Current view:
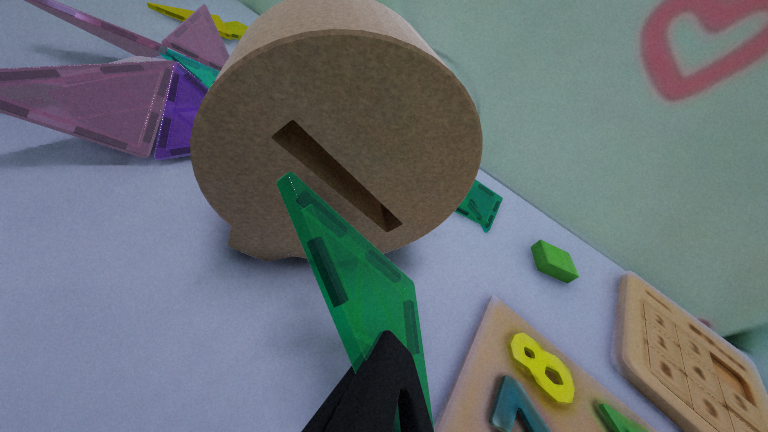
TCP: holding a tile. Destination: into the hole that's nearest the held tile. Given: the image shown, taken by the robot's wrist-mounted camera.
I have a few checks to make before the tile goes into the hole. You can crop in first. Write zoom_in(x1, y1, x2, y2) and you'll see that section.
zoom_in(140, 42, 530, 432)
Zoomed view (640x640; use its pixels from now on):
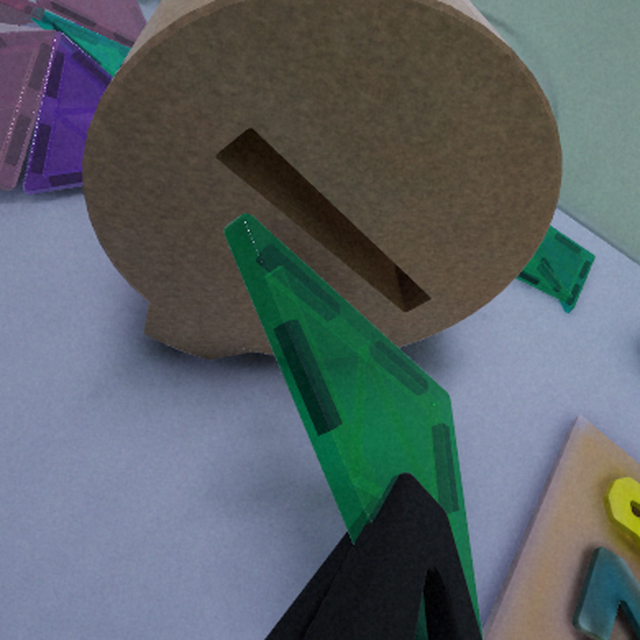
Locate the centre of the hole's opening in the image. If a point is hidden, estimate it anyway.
[347, 243]
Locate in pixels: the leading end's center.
[360, 325]
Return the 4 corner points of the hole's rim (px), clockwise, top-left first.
[213, 156], [250, 126], [432, 298], [405, 313]
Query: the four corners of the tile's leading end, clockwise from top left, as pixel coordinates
[228, 226], [249, 210], [449, 392], [432, 399]
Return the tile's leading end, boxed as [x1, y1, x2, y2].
[228, 210, 449, 399]
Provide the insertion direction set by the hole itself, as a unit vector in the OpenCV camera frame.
[-0.17, -0.75, 0.64]
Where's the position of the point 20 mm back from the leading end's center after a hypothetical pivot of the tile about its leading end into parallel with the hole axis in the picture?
[371, 407]
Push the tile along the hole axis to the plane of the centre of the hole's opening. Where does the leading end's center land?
[349, 242]
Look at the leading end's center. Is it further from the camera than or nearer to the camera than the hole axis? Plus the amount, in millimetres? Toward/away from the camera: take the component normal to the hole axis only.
0.2 mm nearer
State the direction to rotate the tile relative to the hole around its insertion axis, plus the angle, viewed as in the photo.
clockwise, 2°
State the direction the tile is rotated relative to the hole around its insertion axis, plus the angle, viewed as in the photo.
counterclockwise, 2°
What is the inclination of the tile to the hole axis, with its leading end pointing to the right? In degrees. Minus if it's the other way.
8
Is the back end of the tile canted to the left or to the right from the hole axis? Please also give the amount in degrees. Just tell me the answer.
8 degrees left
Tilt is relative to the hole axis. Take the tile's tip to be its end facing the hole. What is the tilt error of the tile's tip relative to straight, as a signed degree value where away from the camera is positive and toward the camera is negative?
+9°
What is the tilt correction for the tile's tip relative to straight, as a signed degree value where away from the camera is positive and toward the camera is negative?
-9°
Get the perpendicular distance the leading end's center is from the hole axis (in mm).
0.5
